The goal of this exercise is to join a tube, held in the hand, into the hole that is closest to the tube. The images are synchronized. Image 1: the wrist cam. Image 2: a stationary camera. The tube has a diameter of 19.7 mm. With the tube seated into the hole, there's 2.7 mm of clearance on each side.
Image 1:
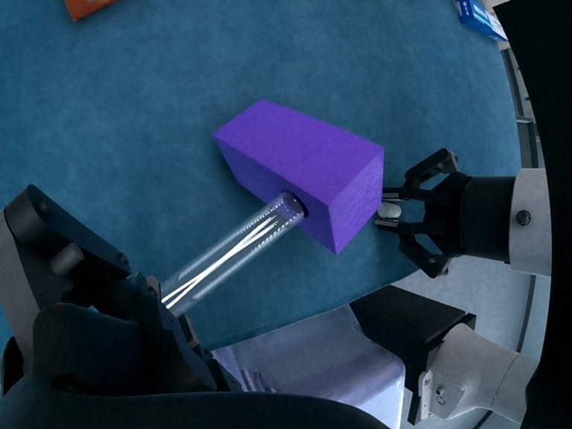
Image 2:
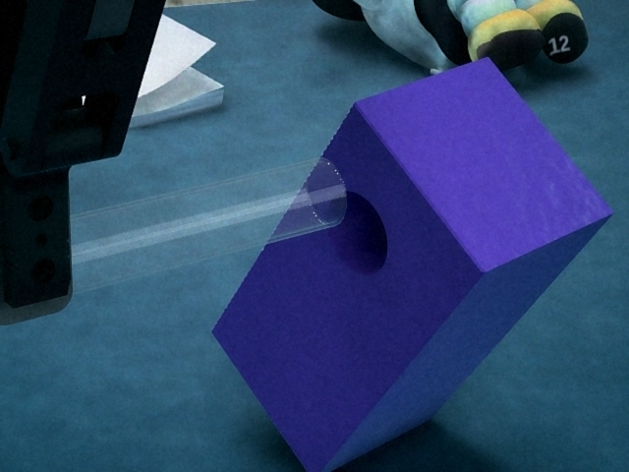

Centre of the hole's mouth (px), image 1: (295, 203)
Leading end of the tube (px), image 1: (292, 206)
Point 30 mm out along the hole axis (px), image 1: (262, 234)
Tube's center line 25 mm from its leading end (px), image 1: (260, 230)
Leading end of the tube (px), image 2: (326, 191)
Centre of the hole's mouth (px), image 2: (356, 233)
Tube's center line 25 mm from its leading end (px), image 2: (252, 210)
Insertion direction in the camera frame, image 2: [0.74, -0.30, 0.61]
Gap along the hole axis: 7.1 mm
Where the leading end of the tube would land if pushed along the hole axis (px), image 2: (344, 184)
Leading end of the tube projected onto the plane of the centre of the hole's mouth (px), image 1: (300, 198)

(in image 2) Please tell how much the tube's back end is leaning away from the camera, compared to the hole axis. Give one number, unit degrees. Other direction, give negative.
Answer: +4.4

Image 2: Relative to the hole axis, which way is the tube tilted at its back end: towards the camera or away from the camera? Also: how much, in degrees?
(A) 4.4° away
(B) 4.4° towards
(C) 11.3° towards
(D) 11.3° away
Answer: A

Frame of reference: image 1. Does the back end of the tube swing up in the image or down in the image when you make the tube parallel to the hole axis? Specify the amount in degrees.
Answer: 5.5° down

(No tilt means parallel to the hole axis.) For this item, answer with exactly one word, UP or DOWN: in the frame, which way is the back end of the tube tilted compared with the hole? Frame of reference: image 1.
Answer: UP
